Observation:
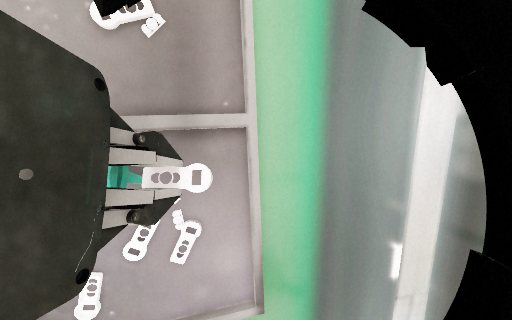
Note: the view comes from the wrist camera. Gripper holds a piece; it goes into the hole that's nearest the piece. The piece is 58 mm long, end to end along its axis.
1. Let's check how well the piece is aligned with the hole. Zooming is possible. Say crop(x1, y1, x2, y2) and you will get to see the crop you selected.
crop(80, 90, 250, 260)
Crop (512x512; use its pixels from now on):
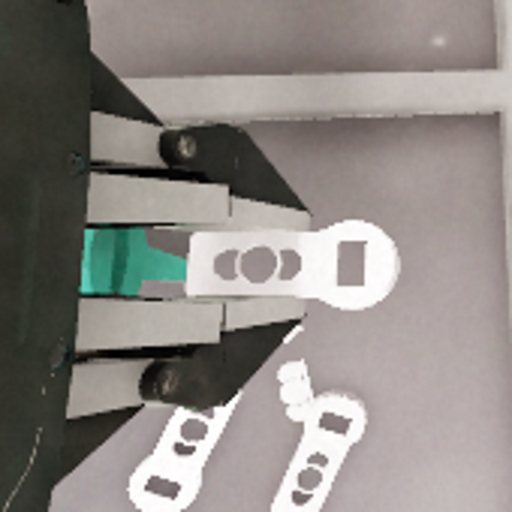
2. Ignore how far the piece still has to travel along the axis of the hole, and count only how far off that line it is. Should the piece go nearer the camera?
No
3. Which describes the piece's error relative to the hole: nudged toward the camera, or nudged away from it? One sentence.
It's nudged toward the camera.
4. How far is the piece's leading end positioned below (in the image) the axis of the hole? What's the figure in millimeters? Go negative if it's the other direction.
2.2
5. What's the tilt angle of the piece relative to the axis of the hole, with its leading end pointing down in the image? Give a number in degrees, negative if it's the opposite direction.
0
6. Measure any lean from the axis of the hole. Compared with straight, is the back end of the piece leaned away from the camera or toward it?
Toward the camera
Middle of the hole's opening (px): (120, 257)
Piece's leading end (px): (195, 265)
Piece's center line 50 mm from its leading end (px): (369, 265)
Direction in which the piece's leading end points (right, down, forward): [-1.00, 0.00, 0.02]
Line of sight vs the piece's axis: 59°
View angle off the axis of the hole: 66°
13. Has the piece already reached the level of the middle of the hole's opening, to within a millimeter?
No
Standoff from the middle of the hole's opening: 20.7 mm
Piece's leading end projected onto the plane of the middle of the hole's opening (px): (113, 265)
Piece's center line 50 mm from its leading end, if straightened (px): (376, 265)
